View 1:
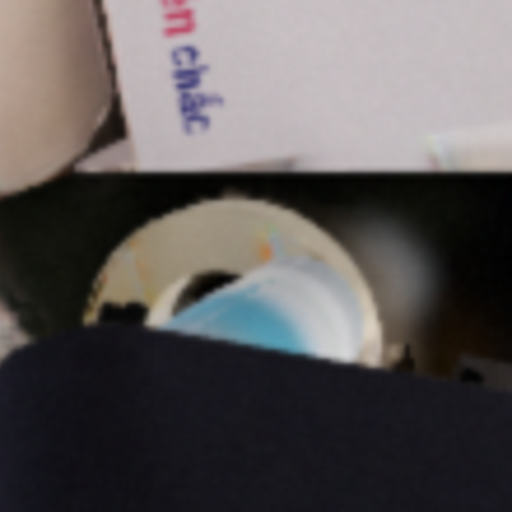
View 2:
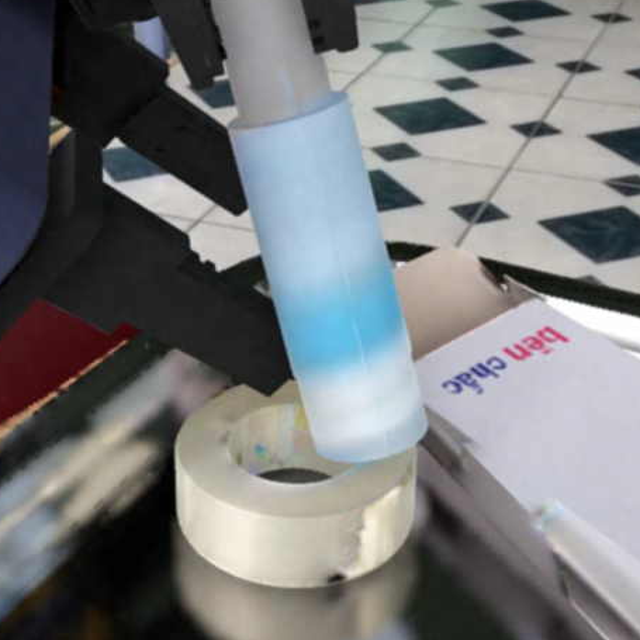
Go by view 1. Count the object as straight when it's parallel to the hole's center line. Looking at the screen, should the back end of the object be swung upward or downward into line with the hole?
upward
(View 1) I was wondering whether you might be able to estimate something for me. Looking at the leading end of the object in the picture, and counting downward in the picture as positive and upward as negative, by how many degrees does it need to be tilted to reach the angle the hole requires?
+10°
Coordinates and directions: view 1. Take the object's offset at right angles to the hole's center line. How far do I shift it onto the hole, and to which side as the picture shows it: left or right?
15.6 mm to the left
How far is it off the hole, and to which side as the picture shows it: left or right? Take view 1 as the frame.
15.6 mm to the right
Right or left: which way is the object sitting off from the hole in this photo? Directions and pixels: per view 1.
right
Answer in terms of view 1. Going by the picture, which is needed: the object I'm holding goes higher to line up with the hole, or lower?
lower
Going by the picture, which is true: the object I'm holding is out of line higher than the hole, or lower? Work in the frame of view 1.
higher
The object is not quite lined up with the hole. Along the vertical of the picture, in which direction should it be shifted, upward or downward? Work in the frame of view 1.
Downward
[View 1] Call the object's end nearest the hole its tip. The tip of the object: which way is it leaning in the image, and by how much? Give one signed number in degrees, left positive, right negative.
-15°
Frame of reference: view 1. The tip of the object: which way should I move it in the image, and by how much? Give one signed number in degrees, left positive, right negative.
15°
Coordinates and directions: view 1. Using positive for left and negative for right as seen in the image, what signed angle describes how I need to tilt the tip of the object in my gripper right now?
15°
